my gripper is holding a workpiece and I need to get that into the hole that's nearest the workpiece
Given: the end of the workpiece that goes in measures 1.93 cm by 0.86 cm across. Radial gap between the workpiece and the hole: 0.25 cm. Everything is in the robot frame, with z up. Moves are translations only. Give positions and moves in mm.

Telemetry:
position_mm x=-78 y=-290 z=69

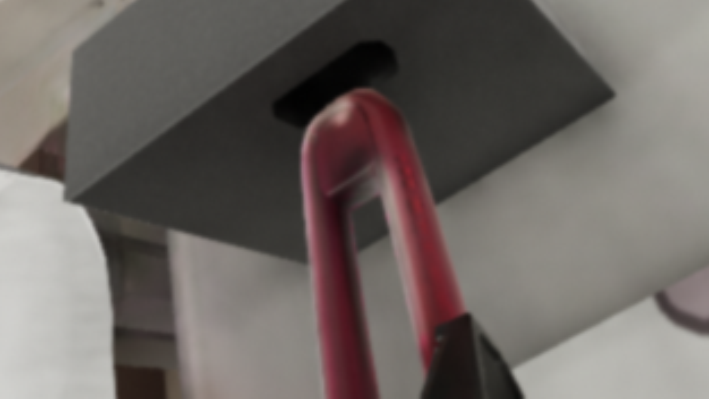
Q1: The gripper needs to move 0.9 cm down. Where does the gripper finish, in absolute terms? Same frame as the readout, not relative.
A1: x=-78 y=-290 z=60
